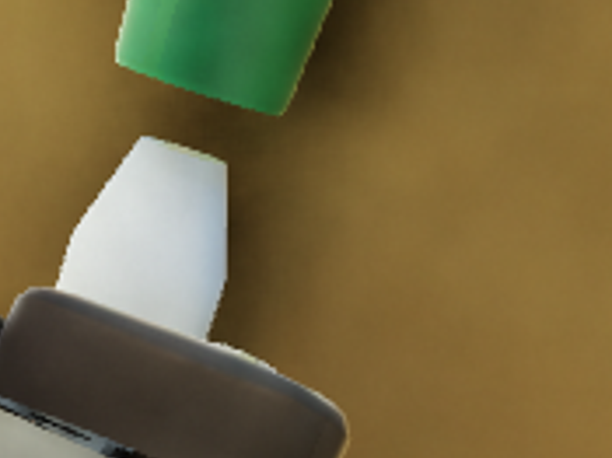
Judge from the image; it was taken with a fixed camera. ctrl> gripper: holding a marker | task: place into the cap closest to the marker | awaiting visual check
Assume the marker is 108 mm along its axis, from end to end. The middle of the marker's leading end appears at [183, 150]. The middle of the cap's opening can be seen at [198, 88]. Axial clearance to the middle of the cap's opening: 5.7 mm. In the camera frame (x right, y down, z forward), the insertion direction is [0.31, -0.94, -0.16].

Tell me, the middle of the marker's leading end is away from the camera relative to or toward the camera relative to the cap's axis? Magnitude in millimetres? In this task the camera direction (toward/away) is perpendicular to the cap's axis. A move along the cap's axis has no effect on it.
Can't tell exactly from this view: probably between 9.0 mm toward and 17.0 mm away. I'd look again from closer, or from another side.
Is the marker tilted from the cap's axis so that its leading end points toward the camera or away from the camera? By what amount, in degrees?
toward, 1°
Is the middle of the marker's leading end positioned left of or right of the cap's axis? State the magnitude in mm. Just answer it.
right, 0.5 mm
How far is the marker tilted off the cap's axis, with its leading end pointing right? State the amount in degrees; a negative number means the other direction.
-1
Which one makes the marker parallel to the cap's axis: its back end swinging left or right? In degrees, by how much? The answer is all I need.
left, 1°
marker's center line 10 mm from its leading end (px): [149, 255]
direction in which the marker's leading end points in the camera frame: [0.30, -0.94, -0.16]
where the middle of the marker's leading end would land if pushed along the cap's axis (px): [204, 90]
